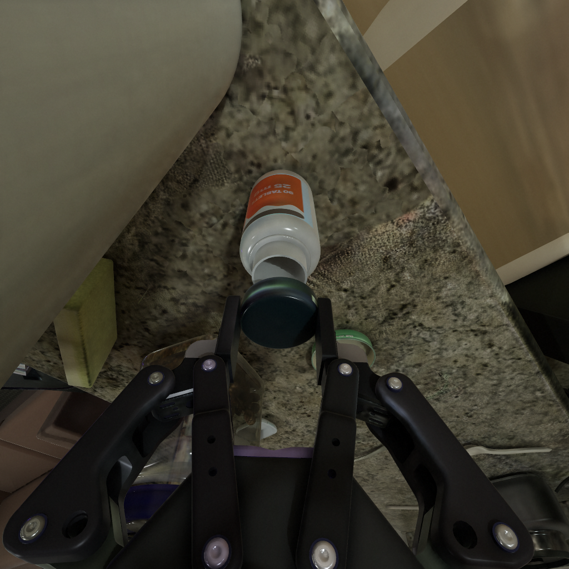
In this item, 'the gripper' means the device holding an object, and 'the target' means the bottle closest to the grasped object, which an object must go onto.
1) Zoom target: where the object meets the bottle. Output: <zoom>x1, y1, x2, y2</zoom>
<zoom>190, 240, 340, 390</zoom>
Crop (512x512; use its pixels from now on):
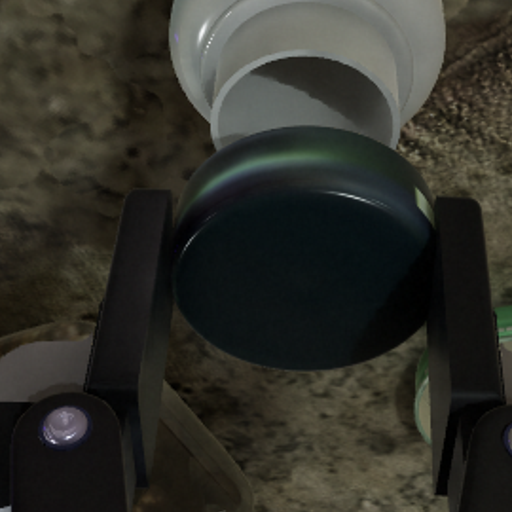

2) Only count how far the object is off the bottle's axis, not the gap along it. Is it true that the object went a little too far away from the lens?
Yes

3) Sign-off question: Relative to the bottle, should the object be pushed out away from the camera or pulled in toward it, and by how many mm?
In toward the camera, 3.6 mm

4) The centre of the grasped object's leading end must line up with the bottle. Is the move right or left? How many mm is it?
0.5 mm left
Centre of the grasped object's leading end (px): x=306, y=224
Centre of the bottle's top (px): x=305, y=128
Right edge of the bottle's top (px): x=401, y=130
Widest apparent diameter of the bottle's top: 191 px
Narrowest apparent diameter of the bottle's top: 149 px
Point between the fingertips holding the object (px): x=306, y=235
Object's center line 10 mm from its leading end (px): x=306, y=272
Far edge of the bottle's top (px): x=303, y=199
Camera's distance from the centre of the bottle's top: 18.2 cm
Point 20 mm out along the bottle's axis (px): x=303, y=210
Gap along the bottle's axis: 19.4 mm
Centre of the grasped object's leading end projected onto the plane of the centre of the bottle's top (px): x=308, y=145
